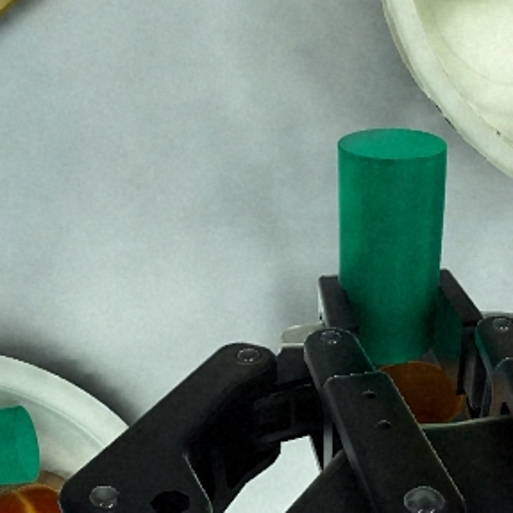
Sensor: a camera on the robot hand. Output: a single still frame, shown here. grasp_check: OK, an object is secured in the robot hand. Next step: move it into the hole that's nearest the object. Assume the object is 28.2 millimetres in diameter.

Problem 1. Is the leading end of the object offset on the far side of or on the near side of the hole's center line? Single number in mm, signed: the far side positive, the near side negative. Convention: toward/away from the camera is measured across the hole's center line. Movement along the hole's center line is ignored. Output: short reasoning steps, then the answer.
Leading end at (386,336), hole at (414,392)
Gap along the axis ≈ 15.3 mm
Pushed straight in, it lands at (384,375)
Its miss has a component of 15.0 px to the far side
Scale that way ≈ 2.1 px/mm
Offset = 15.0 / 2.1 = 7.1 mm
Final answer: 7.1
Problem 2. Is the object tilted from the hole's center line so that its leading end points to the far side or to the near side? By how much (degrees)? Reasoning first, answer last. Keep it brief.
If it were straight, the object would be seen about 54° from end-on
It's seen about 55° from end-on
Its back end leans 55 - 54 = 1° to the far side, so its leading end points to the near side
Final answer: Near side, 1 degree
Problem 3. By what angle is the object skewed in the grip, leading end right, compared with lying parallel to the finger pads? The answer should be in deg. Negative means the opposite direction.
1
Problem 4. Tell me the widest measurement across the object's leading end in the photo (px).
95 px
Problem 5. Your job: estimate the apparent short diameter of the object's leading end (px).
55 px
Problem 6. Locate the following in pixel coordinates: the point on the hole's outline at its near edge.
(412,426)
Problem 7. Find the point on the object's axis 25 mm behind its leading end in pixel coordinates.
(389,262)
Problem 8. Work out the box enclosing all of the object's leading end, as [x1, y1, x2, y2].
[339, 311, 433, 365]
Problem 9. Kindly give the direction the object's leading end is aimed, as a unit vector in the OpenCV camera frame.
[0.04, 0.92, 0.39]
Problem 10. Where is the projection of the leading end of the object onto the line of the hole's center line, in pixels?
(418,353)
